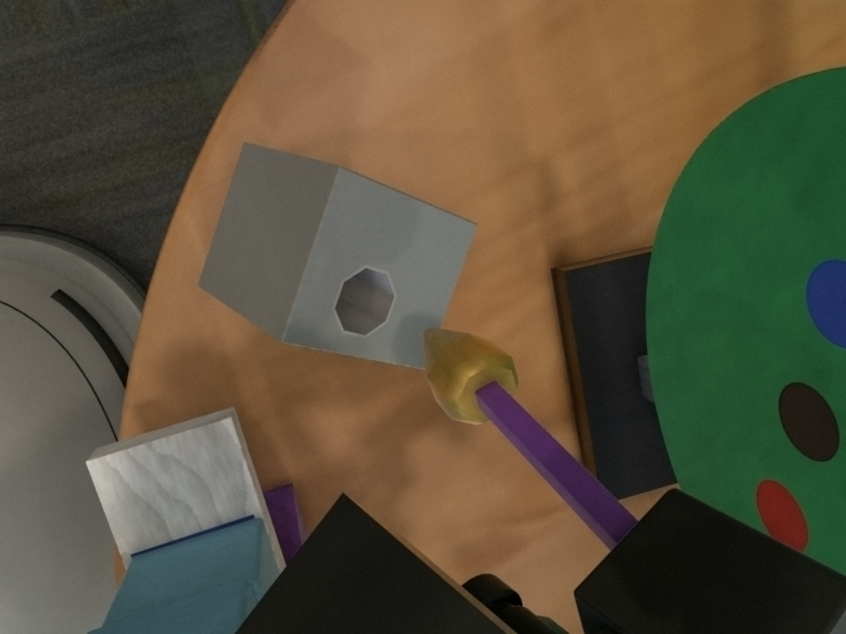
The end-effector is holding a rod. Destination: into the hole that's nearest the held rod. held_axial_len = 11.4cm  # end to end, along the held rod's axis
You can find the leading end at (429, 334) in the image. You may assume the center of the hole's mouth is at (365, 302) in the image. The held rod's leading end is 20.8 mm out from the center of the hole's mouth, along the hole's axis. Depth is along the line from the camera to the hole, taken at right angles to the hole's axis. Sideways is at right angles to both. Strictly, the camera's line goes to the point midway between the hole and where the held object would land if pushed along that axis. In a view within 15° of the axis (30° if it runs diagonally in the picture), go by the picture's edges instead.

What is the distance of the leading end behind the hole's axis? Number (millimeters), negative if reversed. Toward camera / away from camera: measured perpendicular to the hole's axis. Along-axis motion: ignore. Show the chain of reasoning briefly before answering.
Leading end at (429, 334), hole at (365, 302)
Gap along the axis ≈ 20.8 mm
Pushed straight in, it lands at (367, 303)
Its miss has a component of 2.0 px away from the viewer
Scale that way ≈ 3.8 px/mm
Offset = 2.0 / 3.8 = 0.5 mm
Answer: 0.5
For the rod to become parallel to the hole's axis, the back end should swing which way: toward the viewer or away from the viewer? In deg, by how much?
away, 9°
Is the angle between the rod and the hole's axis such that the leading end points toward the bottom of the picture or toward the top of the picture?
up
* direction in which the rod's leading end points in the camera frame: [-0.41, -0.41, 0.81]
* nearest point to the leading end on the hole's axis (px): (428, 333)
